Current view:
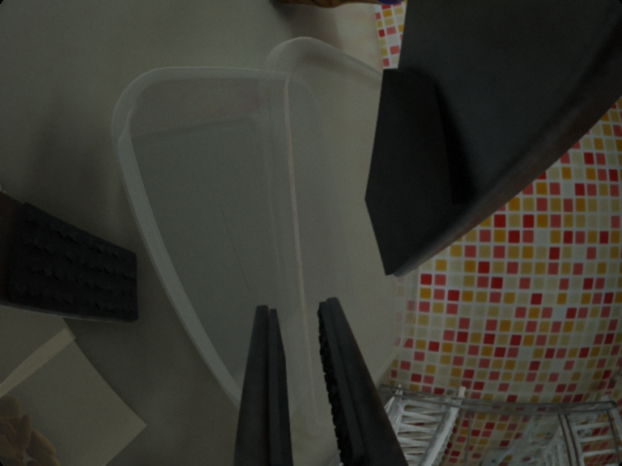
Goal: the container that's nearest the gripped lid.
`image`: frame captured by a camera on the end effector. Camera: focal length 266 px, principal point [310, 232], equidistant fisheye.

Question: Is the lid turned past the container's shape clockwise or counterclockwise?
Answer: clockwise

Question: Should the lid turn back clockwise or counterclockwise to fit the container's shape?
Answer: counterclockwise

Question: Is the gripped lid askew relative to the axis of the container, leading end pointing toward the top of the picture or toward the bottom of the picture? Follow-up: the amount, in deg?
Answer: 7 degrees up

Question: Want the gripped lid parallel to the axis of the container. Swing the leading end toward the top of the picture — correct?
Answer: No

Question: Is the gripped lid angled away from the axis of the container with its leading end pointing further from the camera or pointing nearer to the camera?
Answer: Further

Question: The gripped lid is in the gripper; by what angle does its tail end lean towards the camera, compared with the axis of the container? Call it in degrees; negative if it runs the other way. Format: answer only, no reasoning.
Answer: 7

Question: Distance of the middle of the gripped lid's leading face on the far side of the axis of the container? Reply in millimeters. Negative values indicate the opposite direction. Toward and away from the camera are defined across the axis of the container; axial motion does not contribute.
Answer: 22

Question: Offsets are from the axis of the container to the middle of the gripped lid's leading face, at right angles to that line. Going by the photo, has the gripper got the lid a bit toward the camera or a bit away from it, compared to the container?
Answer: A bit away from the camera, 22 mm.

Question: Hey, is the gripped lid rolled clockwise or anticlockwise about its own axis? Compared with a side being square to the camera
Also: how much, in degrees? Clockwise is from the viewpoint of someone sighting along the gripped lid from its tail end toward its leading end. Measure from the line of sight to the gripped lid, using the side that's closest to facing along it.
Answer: 22 degrees anticlockwise

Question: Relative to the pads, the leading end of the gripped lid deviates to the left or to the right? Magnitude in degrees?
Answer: Unclear from this view: somewhere between 61 degrees left and 24 degrees left. I'd look again from closer, or from another side.

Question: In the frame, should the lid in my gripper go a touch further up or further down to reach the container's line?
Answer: down

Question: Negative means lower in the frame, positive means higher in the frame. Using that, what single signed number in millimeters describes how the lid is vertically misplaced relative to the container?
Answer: +2 mm
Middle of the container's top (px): [288, 253]
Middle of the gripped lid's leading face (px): [373, 252]
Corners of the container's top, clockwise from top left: [101, 71], [312, 75], [359, 315], [269, 446]
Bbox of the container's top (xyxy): [101, 71, 359, 446]
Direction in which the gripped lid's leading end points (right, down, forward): [-0.75, -0.12, 0.65]
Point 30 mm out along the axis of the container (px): [348, 257]
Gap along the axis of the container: 33 mm
